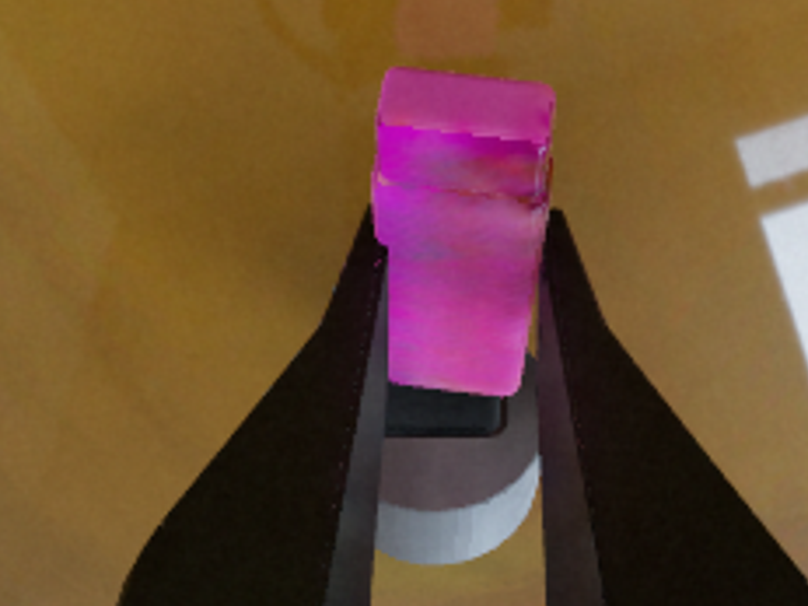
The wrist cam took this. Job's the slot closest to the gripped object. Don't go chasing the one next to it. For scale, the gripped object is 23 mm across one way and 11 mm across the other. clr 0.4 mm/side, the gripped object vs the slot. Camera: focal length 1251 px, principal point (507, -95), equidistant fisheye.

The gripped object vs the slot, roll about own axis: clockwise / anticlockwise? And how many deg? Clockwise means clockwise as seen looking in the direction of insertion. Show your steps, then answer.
Across its leading end, its midline runs from (388, 358) to (518, 374)
Matched to the slot, that would run from (387, 366) to (518, 366)
So it's rolled about 8° clockwise
Final answer: 8 degrees clockwise
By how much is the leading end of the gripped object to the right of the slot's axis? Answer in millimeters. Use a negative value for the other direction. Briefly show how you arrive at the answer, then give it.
Leading end at (453, 366), slot at (432, 404)
Gap along the axis ≈ 12.0 mm
Pushed straight in, it lands at (452, 395)
Its miss has a component of 19.5 px to the right
Scale that way ≈ 5.64 px/mm
Offset = 19.5 / 5.64 = 3.5 mm
Final answer: 3.5
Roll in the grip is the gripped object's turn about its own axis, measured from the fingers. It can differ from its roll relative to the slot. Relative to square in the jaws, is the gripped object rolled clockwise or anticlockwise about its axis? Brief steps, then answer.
Across its leading end, its midline runs from (388, 358) to (518, 374)
Square in the fingers, that would run from (387, 364) to (518, 367)
So it's rolled about 6° clockwise
Final answer: Clockwise
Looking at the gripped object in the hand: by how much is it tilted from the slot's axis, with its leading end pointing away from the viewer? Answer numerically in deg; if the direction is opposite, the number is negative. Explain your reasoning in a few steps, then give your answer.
If it were straight, the gripped object would be seen about 26° from end-on
It's seen about 24° from end-on
Its rear end leans 26 - 24 = 2° toward the viewer, so its leading end points away from the viewer
Final answer: 2
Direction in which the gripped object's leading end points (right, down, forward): [-0.06, 0.70, 0.71]
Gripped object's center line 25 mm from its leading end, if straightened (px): (455, 296)
